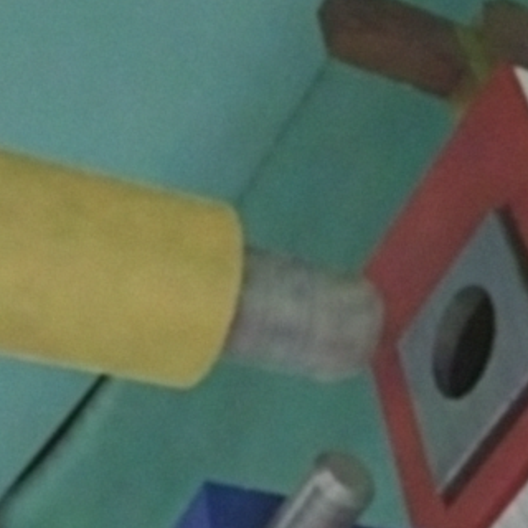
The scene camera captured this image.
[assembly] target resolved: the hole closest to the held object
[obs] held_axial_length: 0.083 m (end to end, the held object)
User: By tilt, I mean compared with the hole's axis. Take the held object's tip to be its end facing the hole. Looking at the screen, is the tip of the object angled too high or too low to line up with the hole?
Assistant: Too high

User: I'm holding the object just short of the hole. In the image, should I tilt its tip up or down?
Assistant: Down

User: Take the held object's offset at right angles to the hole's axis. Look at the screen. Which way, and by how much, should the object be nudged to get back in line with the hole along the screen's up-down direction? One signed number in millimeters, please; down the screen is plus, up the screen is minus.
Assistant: -1.7 mm

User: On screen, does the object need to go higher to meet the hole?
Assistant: Yes

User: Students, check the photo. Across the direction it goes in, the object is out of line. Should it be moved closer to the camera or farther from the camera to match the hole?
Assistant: Closer

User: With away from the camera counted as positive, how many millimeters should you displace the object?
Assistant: -4.9 mm
